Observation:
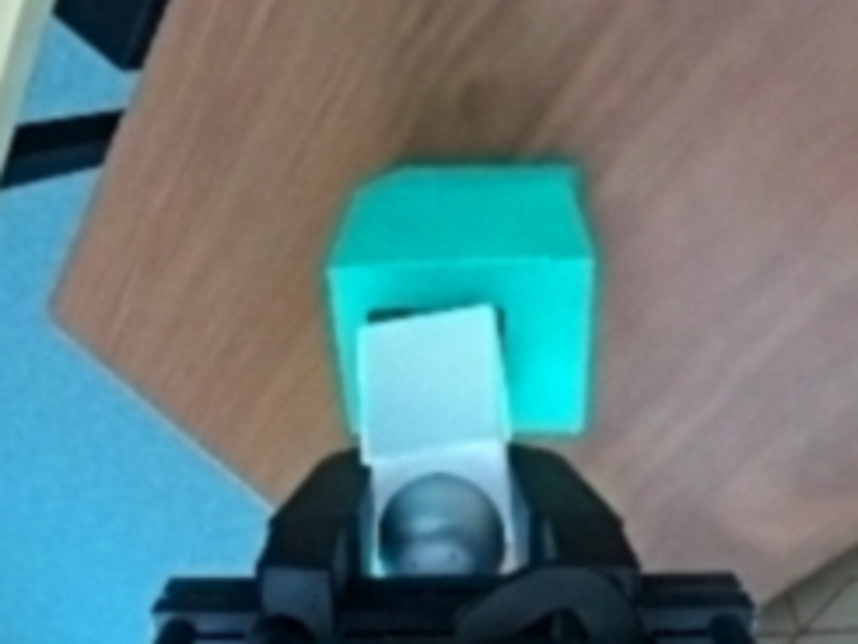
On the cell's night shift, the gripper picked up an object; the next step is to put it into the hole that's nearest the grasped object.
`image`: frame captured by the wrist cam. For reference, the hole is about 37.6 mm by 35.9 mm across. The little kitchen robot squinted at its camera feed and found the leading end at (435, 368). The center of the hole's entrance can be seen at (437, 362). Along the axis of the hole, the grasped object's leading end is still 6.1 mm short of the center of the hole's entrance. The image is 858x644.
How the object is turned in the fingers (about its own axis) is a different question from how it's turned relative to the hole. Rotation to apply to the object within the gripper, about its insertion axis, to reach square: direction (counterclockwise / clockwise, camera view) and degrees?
clockwise, 8°

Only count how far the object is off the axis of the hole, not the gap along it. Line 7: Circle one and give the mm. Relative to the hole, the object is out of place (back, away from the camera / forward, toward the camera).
Forward, toward the camera, 2 mm

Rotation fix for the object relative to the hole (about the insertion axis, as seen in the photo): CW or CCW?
CW

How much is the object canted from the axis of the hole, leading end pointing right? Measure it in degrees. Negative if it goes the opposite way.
-4

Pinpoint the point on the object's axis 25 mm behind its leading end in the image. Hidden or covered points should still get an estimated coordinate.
(438, 421)

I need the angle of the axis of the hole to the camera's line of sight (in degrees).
33

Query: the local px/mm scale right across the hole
3.5

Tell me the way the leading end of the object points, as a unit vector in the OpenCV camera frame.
[0.01, -0.49, 0.87]

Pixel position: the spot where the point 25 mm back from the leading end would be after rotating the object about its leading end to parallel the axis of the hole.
(431, 424)

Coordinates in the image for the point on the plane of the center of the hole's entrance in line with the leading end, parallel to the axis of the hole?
(436, 356)

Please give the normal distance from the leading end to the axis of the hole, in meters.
0.002
